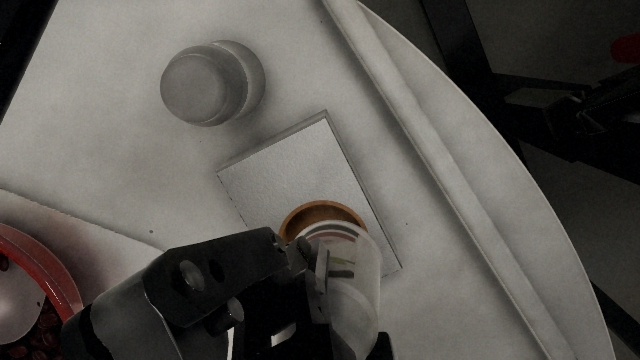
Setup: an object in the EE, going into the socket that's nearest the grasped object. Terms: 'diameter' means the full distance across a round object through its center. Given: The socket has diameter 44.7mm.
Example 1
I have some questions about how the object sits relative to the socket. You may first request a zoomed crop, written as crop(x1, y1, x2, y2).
crop(220, 150, 430, 360)
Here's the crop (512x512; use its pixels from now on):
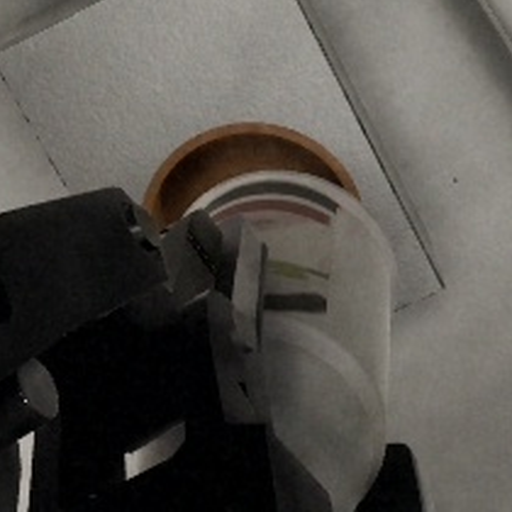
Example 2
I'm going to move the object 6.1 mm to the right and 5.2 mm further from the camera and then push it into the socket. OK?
No. That move goes the wrong way. Swing the object's tail end 4.5° to the right and 2.7° nearer to the camera, pivoting on its leading end. Move the object 6.1 mm to the left and 5.2 mm further from the camera. Then guide it straight in.
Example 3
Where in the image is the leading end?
[280, 276]
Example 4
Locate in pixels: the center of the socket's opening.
[252, 230]
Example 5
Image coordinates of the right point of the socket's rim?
[354, 233]
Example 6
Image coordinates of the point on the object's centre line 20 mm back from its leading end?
[271, 328]
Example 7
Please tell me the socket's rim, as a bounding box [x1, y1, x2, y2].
[150, 133, 353, 323]
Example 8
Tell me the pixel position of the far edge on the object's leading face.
[277, 378]
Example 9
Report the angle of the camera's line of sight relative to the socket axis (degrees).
22.1°
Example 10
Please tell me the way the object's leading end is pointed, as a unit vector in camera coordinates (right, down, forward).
[0.11, -0.29, 0.95]
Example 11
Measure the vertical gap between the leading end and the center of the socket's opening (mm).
35.0 mm
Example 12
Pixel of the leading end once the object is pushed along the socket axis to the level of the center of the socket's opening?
[280, 209]
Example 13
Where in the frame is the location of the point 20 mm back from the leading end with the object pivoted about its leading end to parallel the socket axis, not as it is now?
[281, 324]
